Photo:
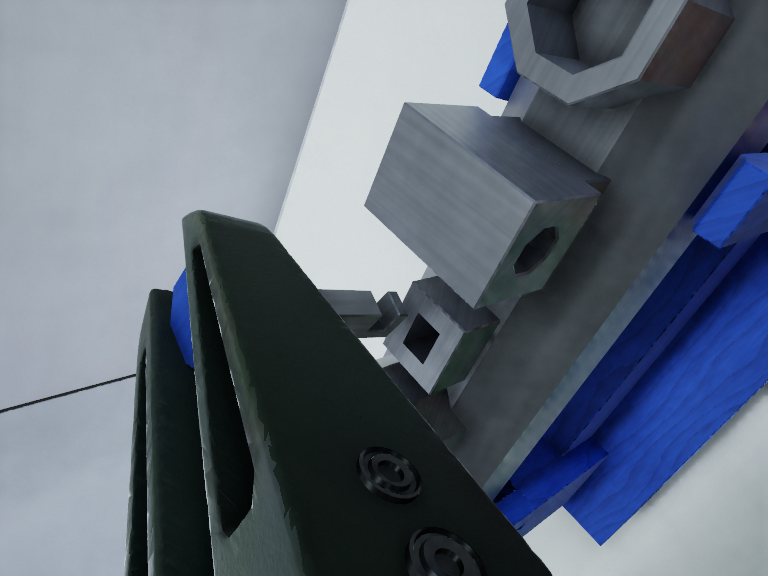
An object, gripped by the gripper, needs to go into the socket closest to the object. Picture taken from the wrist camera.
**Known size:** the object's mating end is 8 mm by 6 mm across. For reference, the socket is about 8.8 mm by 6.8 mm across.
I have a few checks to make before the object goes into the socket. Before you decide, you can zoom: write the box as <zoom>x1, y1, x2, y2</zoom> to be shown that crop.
<zoom>310, 210, 510, 410</zoom>
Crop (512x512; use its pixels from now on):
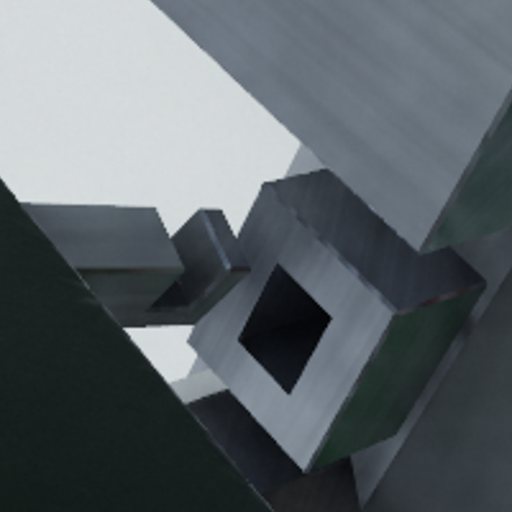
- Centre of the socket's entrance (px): (283, 329)
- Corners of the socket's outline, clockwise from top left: (276, 261), (333, 317), (289, 397), (236, 340)
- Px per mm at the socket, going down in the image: 12.6
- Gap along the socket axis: 5.0 mm
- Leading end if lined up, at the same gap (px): (239, 343)
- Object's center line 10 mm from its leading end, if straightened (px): (113, 293)

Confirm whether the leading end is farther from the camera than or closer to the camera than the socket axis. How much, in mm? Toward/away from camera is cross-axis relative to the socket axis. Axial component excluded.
0.8 mm farther

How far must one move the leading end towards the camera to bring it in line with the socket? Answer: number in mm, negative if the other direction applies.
+0.8

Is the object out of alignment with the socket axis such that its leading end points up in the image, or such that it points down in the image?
Down

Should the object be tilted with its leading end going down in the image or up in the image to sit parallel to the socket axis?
Up

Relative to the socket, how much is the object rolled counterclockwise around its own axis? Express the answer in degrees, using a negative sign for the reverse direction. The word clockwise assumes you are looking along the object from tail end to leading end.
-15

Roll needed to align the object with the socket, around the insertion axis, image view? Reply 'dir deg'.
ccw 15

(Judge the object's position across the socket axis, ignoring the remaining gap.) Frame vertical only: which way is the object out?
Toward the top

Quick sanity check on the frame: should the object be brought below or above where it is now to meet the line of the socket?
Below
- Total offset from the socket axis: 6.4 mm
